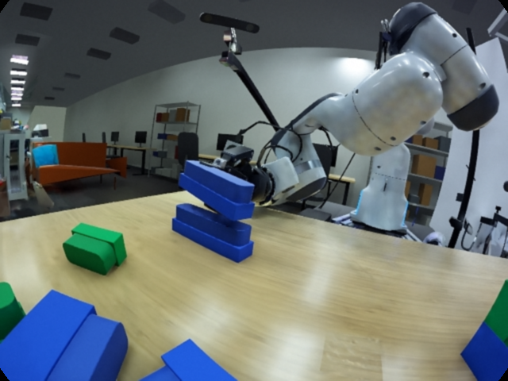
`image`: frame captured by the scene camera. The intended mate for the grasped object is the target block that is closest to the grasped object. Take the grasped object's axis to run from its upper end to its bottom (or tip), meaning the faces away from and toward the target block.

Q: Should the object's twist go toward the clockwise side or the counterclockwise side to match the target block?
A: counterclockwise

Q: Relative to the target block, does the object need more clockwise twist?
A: No.

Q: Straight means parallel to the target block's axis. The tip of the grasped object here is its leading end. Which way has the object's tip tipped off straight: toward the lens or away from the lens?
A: Away from the lens, by 4.3°.

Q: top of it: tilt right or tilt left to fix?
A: left

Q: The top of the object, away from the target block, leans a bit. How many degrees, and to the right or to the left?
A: 5.7° to the right

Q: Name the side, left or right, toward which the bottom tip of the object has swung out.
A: left
